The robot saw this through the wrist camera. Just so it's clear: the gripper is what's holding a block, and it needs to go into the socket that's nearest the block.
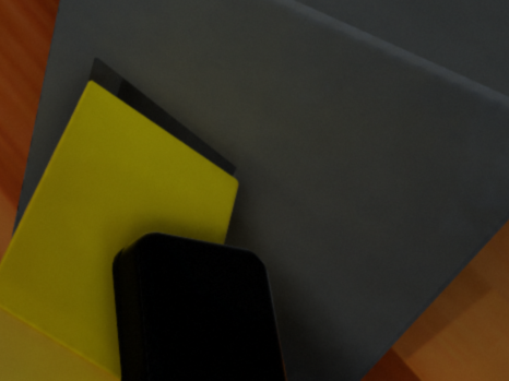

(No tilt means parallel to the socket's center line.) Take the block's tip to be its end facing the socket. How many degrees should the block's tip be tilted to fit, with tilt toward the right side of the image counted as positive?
7°

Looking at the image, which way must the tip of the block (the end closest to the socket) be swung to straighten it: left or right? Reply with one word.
right

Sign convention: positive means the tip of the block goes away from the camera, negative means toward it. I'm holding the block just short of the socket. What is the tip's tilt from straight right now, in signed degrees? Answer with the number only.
3

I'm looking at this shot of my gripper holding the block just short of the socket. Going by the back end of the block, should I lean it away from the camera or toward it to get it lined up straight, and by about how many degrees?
Away from the camera, 3°

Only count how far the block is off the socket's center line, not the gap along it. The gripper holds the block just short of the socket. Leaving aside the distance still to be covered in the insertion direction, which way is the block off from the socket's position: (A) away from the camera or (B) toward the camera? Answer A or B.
B

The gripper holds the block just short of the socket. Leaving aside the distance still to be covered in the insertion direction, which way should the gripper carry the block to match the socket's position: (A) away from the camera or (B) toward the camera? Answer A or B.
A

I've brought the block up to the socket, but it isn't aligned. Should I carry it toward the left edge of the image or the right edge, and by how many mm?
The left edge, 1.0 mm
